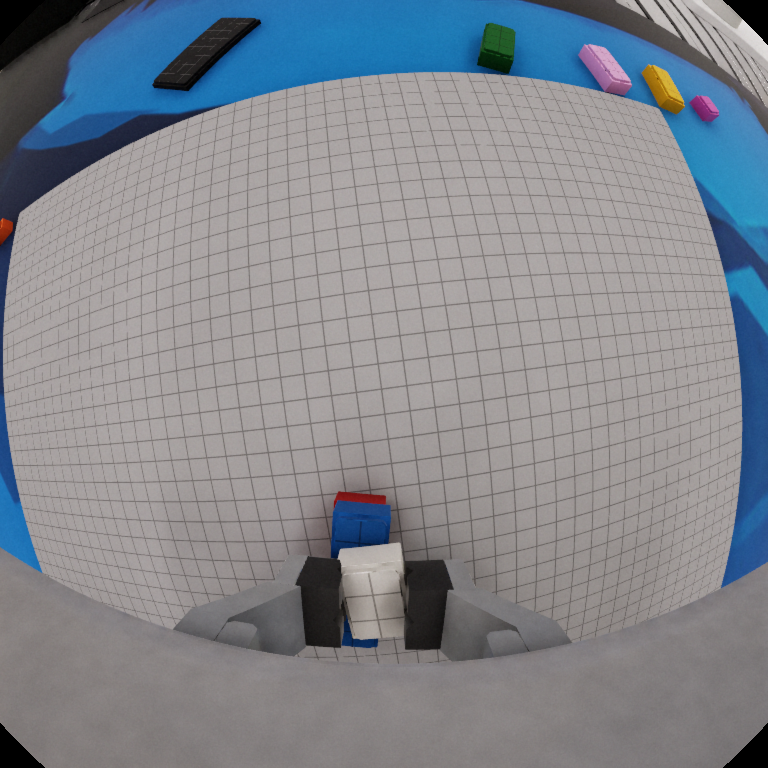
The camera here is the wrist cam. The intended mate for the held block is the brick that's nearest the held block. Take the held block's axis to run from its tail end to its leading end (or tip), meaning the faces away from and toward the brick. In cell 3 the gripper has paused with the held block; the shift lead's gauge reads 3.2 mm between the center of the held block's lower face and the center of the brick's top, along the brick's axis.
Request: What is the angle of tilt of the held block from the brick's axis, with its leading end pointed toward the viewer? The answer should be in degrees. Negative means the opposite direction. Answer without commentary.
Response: +1

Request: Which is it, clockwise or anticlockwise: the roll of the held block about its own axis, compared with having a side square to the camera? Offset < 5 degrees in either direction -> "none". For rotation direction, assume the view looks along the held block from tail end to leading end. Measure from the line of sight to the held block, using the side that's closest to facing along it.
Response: anticlockwise

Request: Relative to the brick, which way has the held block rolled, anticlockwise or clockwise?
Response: anticlockwise

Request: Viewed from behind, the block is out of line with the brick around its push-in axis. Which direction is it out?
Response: Counterclockwise

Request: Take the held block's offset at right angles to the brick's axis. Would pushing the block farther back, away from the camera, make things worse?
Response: No

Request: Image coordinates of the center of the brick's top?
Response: (355, 591)

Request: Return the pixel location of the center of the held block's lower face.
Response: (376, 583)

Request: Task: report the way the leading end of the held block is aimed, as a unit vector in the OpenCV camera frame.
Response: [0.00, -0.02, 1.00]

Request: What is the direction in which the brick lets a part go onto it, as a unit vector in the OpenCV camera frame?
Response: [0.01, 0.00, 1.00]

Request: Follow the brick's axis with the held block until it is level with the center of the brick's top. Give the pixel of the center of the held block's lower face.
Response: (376, 577)
